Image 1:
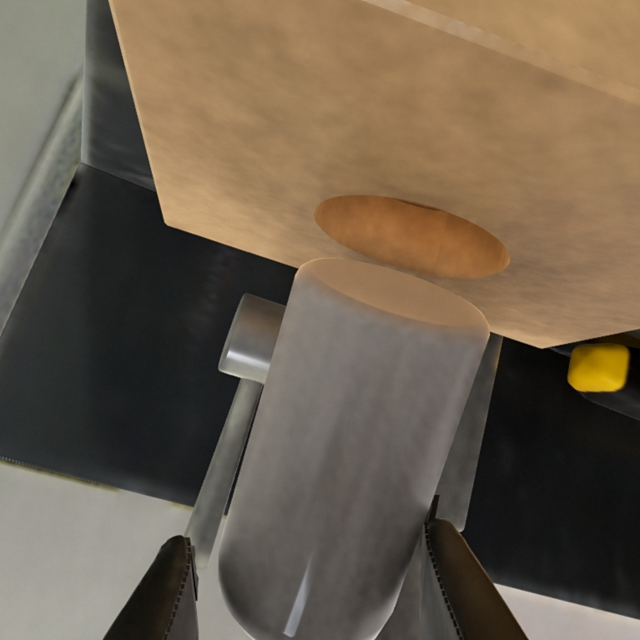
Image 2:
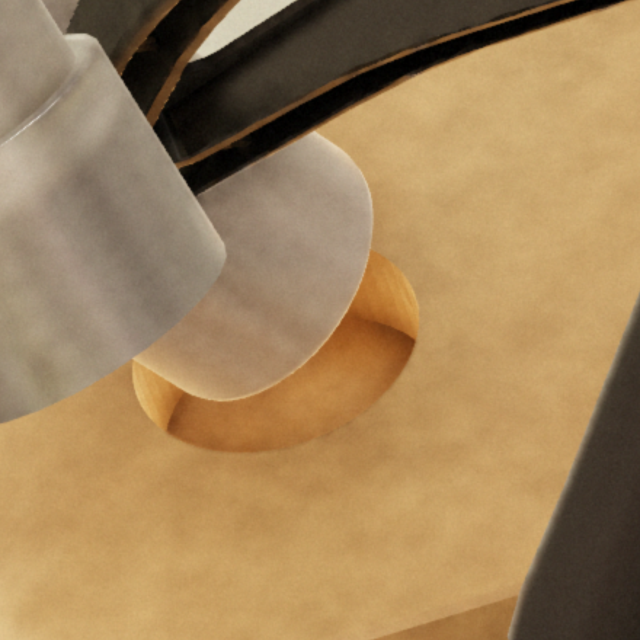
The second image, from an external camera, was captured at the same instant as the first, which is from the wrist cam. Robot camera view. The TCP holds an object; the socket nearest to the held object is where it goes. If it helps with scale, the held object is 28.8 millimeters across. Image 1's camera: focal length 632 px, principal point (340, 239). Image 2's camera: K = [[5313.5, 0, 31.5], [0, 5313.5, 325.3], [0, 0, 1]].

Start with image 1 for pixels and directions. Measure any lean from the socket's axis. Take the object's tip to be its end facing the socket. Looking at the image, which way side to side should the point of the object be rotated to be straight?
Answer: Left

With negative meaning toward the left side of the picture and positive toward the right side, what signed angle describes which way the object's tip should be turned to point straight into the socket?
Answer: -3°

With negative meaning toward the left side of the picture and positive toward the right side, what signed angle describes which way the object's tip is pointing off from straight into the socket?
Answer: +3°

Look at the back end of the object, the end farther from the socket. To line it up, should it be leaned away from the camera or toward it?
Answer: Toward it

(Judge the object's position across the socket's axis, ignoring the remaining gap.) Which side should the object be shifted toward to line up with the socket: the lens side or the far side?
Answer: the far side

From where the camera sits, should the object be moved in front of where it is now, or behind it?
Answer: behind
